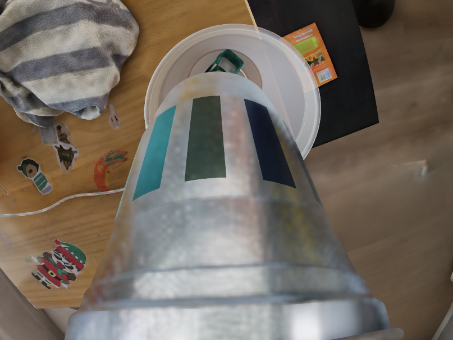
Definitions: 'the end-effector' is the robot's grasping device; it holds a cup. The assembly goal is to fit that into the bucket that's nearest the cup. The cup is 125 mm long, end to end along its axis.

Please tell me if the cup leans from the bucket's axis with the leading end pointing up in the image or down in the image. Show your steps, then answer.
Leading end at [215, 122]
50 mm back along its center line: [219, 191]
If it were straight, that would be at [216, 156]
The difference has a component of 38.5 px down in the image
At about 2.22 px/mm, that's 38.5 / 2.22 = 17.3 mm
Its tail end leans asin(17.3 / 50) = 20° that way, so its leading end points up in the image
=> Up
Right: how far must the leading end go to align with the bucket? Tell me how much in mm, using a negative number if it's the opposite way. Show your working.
Leading end at [215, 122], bucket at [234, 116]
Gap along the axis ≈ 19.3 mm
Pushed straight in, it lands at [215, 114]
Its miss has a component of 19.6 px left
Scale that way ≈ 1.59 px/mm
Offset = 19.6 / 1.59 = 12.3 mm
=> 12.3
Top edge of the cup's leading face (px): [215, 70]
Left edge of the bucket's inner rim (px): [148, 117]
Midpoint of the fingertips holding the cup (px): [214, 292]
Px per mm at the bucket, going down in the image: 1.5
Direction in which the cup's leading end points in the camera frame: [-0.06, -0.60, 0.80]
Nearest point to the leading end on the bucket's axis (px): [237, 124]
